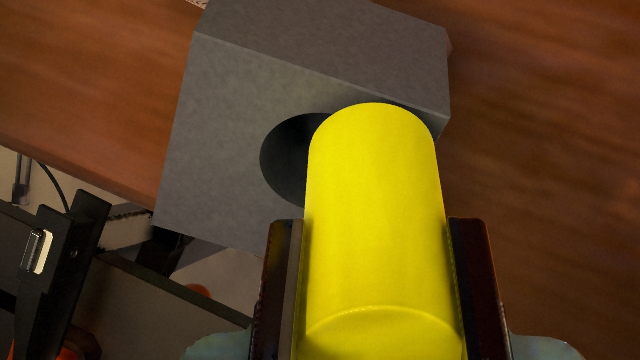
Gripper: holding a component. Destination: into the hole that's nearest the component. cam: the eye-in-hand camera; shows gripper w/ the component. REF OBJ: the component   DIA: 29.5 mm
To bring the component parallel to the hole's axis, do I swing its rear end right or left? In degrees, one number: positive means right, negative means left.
-4.4
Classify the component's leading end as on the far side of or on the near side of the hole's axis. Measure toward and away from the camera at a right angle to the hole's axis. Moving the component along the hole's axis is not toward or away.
near side
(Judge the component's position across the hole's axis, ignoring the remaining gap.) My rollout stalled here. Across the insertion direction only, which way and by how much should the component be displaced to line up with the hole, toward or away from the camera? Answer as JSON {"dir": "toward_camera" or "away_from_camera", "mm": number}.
{"dir": "away_from_camera", "mm": 8.3}
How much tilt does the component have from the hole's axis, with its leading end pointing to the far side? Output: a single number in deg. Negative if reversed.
+1.5
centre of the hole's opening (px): (322, 165)
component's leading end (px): (371, 154)
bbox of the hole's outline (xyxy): [259, 113, 386, 211]
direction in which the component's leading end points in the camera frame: [0.03, -0.64, 0.77]
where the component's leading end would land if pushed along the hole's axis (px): (372, 144)
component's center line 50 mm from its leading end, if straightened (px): (357, 327)
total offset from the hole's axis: 0.0140 m
